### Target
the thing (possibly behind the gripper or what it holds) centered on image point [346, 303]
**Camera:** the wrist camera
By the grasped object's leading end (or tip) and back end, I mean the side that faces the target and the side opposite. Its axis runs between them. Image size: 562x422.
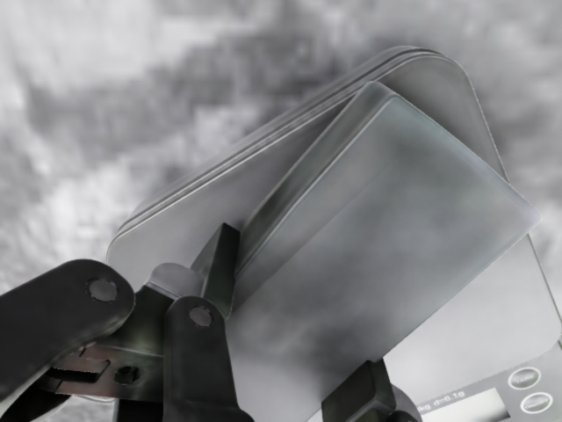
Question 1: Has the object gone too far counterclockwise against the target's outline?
Yes

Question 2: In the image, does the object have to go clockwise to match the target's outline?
Yes.

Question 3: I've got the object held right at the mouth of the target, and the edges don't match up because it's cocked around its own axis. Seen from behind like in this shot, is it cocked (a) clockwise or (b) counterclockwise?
b

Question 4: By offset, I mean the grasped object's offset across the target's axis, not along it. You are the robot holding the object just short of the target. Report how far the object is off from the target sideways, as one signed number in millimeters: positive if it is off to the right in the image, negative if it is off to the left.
-17.4 mm

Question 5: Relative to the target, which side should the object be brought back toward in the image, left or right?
Right

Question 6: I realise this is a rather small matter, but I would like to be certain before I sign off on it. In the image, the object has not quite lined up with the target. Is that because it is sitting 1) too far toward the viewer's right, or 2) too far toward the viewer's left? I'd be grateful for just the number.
2

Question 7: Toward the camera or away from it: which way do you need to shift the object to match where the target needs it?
Away
